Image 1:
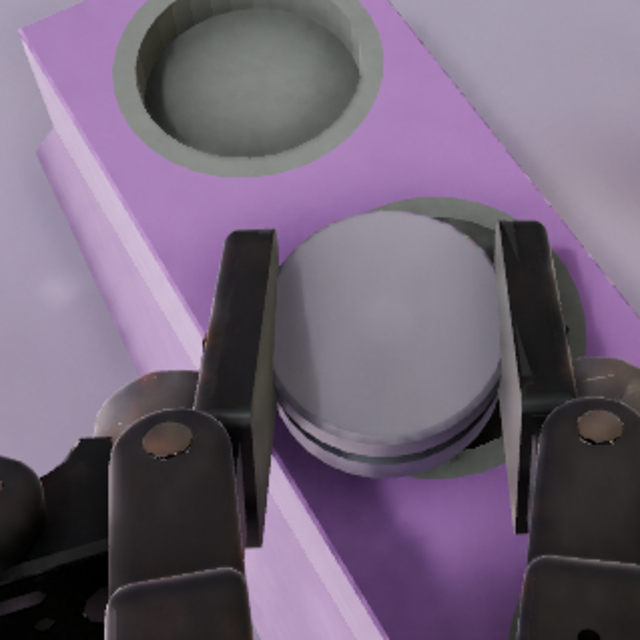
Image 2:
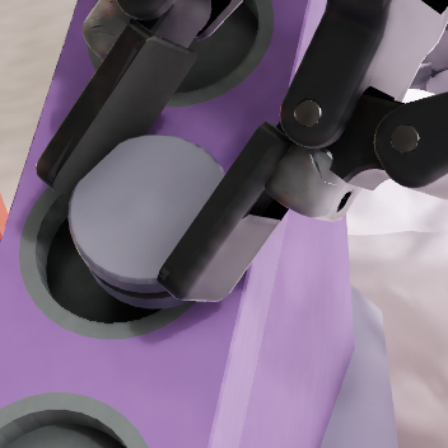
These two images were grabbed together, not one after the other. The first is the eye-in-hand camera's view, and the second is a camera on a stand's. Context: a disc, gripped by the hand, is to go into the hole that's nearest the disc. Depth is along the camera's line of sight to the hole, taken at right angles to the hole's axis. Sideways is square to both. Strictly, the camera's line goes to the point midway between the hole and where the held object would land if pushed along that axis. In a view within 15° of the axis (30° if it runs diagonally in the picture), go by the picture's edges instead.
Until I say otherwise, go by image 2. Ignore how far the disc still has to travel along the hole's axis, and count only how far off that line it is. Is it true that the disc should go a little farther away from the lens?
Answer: Yes
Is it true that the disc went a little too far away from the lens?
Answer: No
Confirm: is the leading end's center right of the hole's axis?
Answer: yes
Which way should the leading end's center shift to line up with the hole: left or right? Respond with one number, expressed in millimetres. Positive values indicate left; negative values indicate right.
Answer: 8.7
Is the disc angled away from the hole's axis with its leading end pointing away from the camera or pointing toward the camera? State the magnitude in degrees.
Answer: away, 1 degree
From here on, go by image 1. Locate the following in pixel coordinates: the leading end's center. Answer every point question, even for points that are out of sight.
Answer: [388, 364]
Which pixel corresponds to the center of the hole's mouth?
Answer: [436, 328]
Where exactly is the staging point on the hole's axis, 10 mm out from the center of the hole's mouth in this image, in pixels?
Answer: [439, 299]
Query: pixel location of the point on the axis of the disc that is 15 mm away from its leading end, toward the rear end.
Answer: [387, 321]
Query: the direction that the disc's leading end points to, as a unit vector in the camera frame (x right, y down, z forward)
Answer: [-0.07, 0.58, 0.81]
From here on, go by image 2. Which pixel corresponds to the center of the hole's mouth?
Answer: [119, 242]
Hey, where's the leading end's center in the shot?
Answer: [161, 237]
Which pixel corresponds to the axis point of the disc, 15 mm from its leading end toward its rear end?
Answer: [149, 207]
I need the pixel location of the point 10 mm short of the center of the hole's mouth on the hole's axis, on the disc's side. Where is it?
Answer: [110, 221]
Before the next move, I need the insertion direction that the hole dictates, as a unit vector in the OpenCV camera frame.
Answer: [0.17, 0.48, 0.86]
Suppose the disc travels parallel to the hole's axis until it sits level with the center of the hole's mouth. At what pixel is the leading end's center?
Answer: [163, 241]
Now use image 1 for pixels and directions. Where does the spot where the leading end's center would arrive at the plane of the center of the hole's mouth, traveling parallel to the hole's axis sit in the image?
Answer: [388, 370]
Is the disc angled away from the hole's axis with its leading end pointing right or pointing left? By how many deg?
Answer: right, 1 degree
